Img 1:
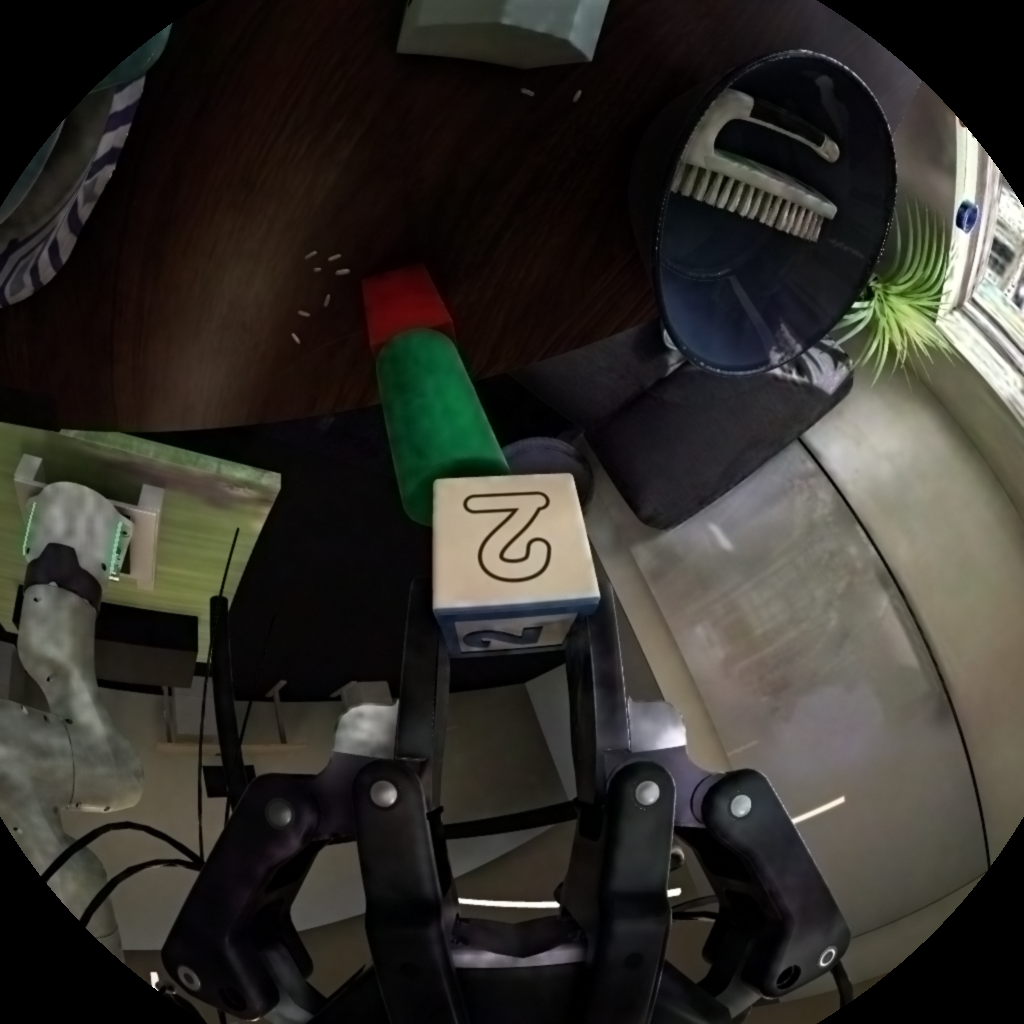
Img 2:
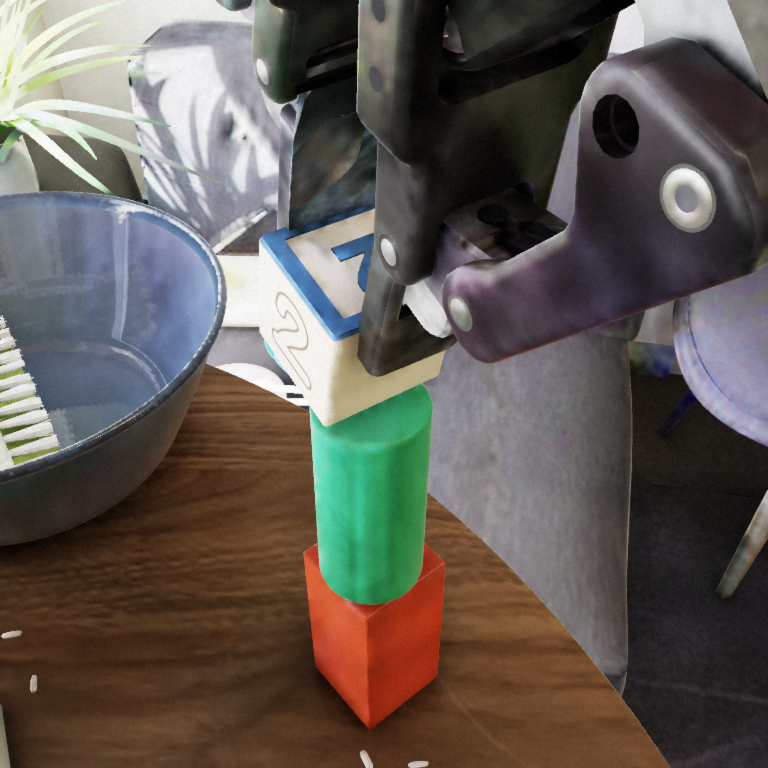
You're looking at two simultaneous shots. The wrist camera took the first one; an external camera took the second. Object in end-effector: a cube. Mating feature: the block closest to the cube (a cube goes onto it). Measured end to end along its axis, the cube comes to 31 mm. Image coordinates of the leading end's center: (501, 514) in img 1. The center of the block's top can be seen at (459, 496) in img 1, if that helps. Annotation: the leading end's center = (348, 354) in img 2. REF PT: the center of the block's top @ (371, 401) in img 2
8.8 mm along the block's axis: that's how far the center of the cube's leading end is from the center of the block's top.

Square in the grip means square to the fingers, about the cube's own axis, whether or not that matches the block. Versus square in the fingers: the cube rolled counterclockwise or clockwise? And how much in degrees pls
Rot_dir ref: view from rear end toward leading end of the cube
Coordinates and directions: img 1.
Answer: Counterclockwise, 1.0°
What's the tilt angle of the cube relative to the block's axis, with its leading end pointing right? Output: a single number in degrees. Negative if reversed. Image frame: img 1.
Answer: +13.3
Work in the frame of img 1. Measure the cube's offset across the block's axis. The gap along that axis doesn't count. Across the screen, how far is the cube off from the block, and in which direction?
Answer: 8.4 mm to the right
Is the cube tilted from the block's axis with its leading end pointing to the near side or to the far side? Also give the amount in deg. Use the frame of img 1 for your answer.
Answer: Far side, 3.6°
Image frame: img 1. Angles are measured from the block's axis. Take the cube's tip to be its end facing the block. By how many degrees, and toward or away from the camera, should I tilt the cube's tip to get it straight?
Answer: 3.6 degrees, toward the camera.
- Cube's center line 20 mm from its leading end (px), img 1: (509, 588)
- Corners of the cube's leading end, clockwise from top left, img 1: (433, 477), (573, 470), (554, 542), (444, 548)
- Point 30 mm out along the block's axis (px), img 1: (496, 602)
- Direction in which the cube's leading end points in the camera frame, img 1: [-0.10, -0.82, 0.57]
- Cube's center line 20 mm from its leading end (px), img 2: (356, 296)
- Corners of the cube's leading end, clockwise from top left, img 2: (257, 331), (369, 287), (440, 376), (324, 429)
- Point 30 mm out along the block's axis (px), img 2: (368, 296)
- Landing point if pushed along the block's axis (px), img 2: (349, 382)
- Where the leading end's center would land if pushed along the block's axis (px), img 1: (491, 487)
